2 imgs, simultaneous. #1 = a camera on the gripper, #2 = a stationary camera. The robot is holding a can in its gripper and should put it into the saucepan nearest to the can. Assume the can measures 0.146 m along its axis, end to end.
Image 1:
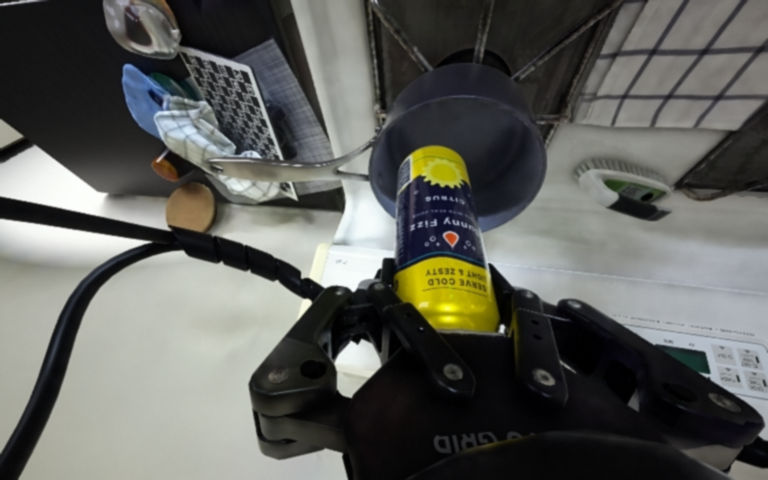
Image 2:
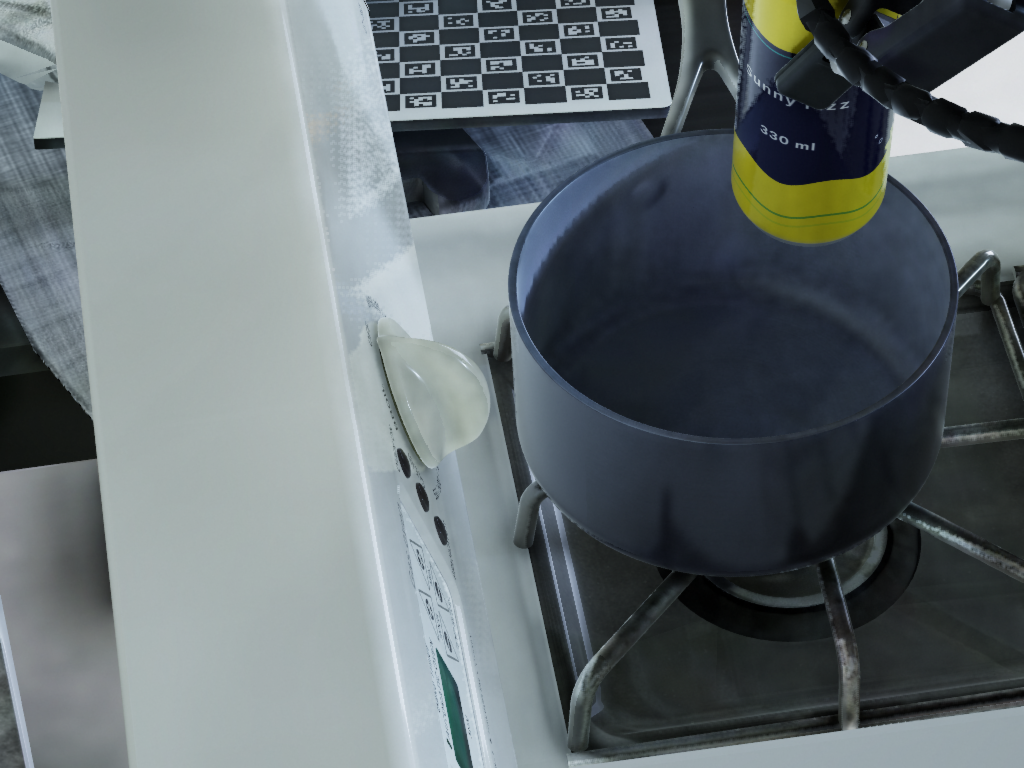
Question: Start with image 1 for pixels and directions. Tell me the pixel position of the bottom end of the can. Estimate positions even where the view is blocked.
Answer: (430, 170)

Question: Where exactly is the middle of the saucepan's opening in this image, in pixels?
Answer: (448, 184)

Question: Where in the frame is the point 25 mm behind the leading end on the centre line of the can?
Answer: (432, 190)

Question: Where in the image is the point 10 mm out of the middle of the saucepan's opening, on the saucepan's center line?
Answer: (448, 191)

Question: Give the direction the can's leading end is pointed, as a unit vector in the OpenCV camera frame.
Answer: [0.06, -0.80, 0.60]

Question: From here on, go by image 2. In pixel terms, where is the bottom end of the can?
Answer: (807, 195)

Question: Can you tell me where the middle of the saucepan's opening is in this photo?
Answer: (732, 279)

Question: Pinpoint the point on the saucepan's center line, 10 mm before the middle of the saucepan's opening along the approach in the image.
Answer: (733, 260)

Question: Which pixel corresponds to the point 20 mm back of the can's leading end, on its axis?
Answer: (810, 161)

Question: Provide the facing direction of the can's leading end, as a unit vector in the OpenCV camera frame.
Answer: [0.01, 0.58, 0.81]

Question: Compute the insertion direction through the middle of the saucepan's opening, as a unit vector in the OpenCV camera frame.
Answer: [0.03, 0.69, 0.73]

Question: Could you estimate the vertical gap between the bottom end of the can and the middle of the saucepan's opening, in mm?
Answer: 20.6

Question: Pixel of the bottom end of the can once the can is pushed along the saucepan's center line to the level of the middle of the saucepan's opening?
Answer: (805, 235)

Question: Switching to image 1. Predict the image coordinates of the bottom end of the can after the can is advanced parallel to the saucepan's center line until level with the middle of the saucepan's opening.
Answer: (432, 156)

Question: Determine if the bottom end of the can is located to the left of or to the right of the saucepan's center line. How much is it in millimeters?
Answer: 17.5 mm left

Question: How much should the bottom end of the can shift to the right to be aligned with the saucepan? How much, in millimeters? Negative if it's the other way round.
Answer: +17.5

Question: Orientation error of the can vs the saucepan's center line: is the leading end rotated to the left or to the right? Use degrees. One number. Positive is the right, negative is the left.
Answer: -8

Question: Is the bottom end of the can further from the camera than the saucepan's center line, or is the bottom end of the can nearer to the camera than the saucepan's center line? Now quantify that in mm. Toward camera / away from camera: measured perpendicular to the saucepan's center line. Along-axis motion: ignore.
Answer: 31.4 mm nearer

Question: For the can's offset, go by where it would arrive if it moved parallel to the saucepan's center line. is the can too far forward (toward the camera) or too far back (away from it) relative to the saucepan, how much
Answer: too far forward, 31.4 mm
